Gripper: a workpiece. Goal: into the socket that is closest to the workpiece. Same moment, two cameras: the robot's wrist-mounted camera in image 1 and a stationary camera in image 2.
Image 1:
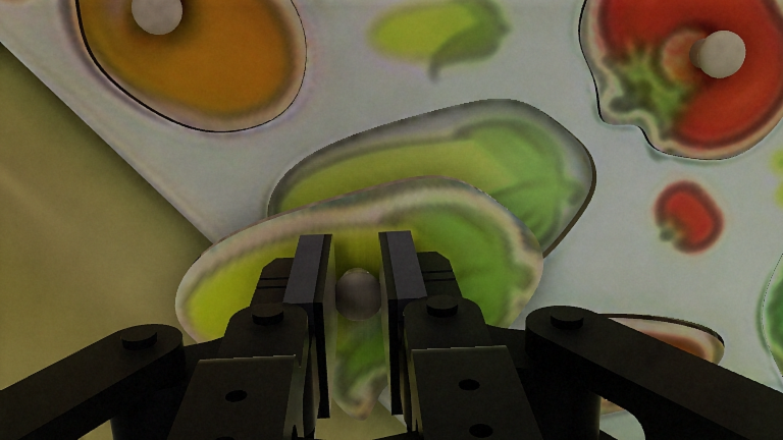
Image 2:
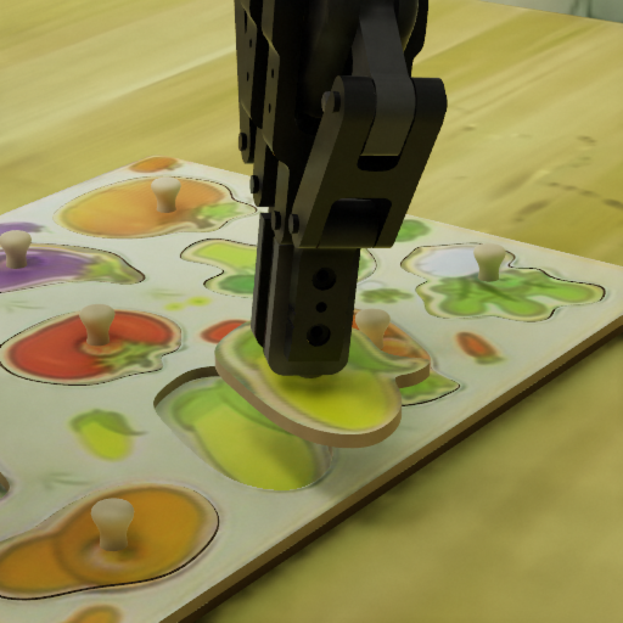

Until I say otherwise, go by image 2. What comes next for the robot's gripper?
Move the workpiece 18.2 mm left and 15.7 mm to the far side. Then slide it straight in.
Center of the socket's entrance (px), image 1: (438, 204)
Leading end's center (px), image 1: (366, 287)
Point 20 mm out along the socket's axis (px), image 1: (449, 224)
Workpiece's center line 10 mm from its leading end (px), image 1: (367, 302)
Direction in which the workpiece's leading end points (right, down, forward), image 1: [-0.07, -0.22, 0.97]
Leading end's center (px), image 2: (317, 382)
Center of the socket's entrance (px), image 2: (252, 421)
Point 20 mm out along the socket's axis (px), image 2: (252, 357)
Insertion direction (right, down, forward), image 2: [-0.01, 0.92, 0.39]
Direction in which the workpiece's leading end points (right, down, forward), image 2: [0.01, 0.92, 0.38]
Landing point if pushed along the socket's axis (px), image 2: (317, 446)
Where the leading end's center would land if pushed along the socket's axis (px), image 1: (363, 262)
